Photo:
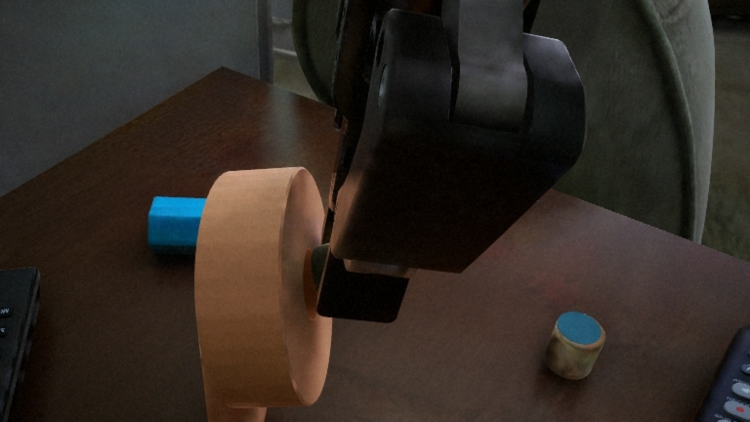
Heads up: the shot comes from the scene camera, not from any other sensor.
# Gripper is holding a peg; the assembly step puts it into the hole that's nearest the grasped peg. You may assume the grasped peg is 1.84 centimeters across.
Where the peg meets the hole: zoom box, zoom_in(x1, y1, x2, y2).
zoom_in(250, 200, 400, 350)
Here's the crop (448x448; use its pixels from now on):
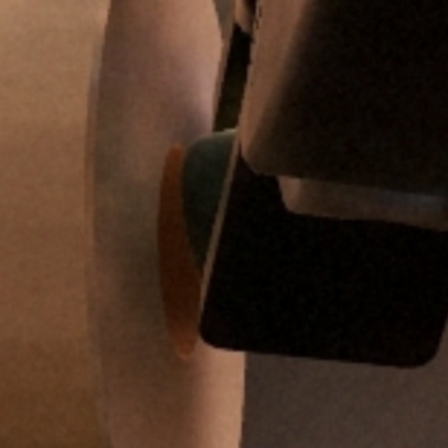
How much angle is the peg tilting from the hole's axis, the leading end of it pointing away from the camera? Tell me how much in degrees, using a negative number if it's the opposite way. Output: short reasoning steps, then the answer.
If it were straight, the peg would be seen about 79° from end-on
It's seen about 74° from end-on
Its back end leans 79 - 74 = 5° toward the camera, so its leading end points away from the camera
Answer: +5
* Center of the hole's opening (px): [182, 251]
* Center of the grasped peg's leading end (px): [210, 234]
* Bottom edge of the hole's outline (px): [186, 360]
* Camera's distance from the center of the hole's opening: 19.2 cm
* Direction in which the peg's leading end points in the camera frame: [-0.96, 0.23, 0.17]
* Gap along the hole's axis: 2.2 mm
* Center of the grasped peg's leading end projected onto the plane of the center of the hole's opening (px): [188, 235]
